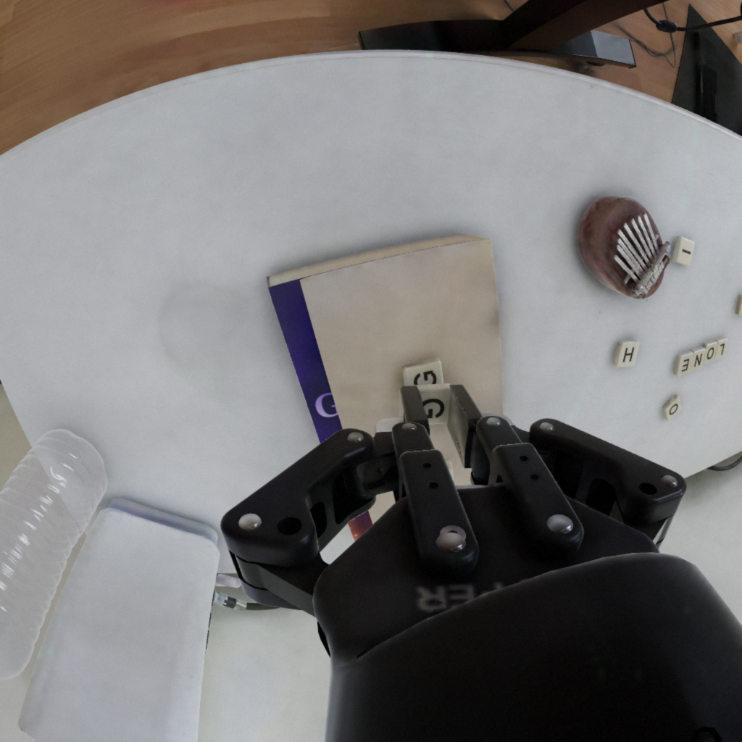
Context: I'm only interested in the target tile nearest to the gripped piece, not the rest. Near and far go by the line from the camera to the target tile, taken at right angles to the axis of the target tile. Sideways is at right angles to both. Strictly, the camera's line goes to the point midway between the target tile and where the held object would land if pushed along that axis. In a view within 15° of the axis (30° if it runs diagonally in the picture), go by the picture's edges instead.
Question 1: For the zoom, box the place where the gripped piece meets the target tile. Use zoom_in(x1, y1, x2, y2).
zoom_in(370, 340, 470, 440)
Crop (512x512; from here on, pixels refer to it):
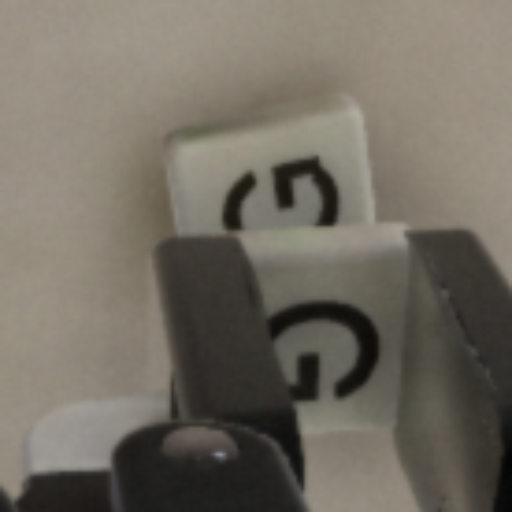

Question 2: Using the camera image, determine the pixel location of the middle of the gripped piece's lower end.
(304, 318)

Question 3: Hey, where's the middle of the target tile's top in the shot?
(279, 215)

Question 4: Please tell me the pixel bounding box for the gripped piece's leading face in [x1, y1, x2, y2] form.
[198, 219, 413, 413]

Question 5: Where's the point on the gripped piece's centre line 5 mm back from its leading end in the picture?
(313, 348)

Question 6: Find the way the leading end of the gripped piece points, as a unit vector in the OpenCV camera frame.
[-0.02, -0.45, 0.89]

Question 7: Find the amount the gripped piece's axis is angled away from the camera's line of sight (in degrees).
33°

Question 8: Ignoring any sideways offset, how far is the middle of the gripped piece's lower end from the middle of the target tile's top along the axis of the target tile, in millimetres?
15 mm

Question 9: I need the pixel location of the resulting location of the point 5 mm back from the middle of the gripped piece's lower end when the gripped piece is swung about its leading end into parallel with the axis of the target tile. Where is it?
(318, 347)

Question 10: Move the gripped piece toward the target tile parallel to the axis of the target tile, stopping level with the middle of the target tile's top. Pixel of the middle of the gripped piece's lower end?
(267, 241)

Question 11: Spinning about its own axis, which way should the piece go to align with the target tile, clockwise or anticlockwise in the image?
It should go anticlockwise.

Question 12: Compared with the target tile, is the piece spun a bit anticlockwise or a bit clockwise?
clockwise

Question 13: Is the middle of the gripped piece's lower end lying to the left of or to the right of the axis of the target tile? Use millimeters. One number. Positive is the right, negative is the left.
-2

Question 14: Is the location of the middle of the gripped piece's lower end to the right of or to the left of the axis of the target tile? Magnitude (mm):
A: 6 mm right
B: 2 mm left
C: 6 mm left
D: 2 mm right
B

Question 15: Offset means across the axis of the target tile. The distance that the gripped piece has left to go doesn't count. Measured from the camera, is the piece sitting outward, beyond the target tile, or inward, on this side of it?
Outward

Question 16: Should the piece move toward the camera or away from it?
toward

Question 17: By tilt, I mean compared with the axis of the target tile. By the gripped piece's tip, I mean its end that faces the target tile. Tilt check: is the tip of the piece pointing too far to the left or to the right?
right
